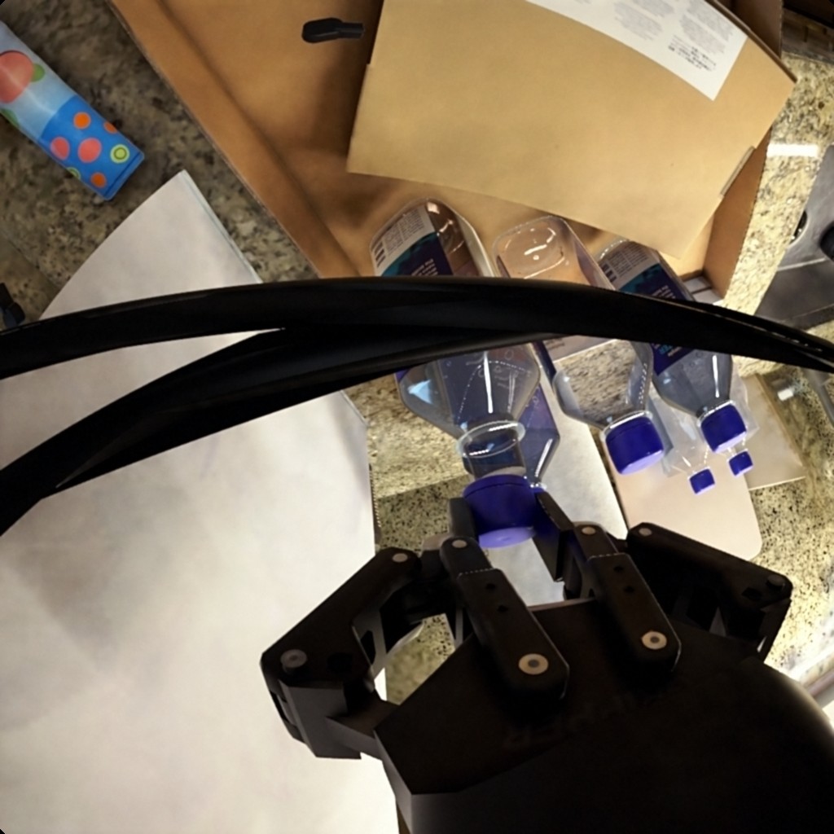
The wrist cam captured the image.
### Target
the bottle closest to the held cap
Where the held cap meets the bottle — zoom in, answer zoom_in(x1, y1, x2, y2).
zoom_in(450, 440, 570, 560)
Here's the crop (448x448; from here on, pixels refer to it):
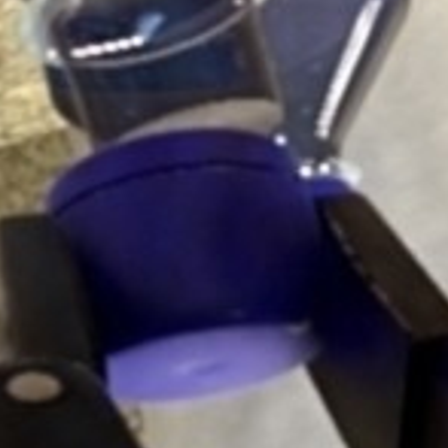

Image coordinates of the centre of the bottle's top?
[190, 142]

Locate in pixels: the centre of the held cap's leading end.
[171, 183]

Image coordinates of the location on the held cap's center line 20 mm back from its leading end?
[196, 351]

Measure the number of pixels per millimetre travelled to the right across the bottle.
8.6

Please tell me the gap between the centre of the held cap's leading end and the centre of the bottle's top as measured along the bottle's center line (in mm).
6.0 mm

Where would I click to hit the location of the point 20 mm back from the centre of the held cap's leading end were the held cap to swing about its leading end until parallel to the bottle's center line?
[218, 352]

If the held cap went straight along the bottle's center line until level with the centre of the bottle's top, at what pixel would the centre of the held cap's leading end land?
[157, 134]

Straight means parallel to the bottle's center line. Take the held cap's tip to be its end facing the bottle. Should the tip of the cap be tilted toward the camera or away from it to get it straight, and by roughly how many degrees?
Toward the camera, 7.1°

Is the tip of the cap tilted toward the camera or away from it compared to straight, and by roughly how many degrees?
Away from the camera, 7.1°

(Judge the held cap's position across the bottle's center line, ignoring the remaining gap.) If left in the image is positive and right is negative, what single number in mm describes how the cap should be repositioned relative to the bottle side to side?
-3.5 mm

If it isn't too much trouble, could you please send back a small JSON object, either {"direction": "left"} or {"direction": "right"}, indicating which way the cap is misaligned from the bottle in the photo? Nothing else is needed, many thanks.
{"direction": "left"}

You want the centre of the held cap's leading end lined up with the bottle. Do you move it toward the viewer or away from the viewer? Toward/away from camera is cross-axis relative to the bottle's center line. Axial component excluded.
away

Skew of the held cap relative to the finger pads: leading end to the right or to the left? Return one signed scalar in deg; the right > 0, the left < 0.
-0.9
